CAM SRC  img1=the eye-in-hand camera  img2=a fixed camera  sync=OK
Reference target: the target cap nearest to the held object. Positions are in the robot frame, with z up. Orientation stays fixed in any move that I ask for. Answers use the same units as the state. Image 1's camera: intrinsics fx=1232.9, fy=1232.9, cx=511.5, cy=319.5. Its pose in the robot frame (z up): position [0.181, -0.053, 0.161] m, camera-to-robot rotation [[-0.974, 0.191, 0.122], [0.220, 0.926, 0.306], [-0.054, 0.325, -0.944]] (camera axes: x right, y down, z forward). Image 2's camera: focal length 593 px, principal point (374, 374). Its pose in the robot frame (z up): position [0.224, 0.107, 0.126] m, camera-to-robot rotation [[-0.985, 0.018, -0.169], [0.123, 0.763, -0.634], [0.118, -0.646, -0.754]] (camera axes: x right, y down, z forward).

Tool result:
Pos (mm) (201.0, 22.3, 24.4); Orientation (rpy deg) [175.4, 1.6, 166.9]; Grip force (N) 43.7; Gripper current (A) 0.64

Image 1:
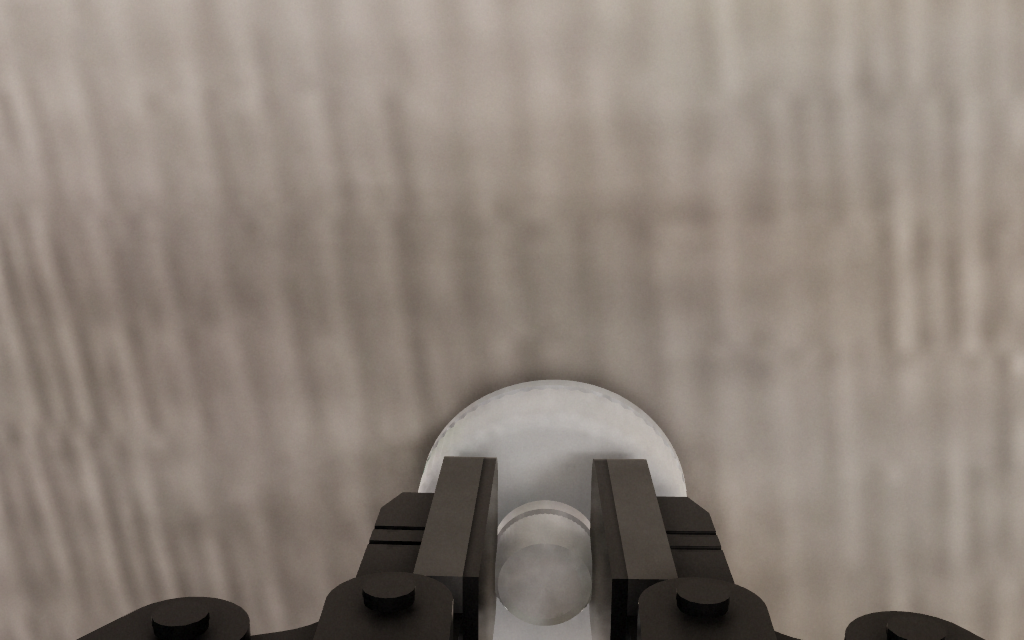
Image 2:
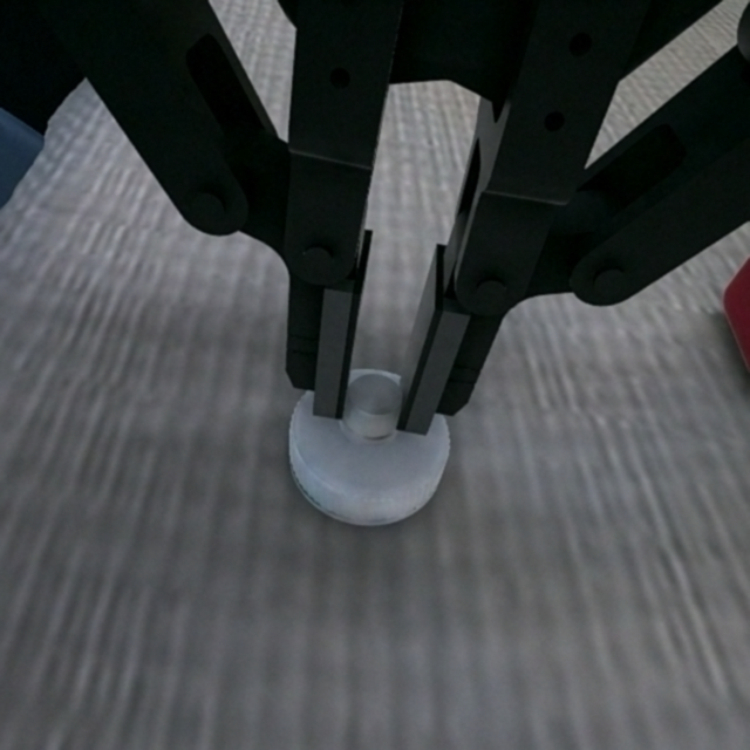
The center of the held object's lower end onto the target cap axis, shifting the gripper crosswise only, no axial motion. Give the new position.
(200.4, 22.6, 24.4)
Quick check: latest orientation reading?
[175.4, 1.6, 166.9]
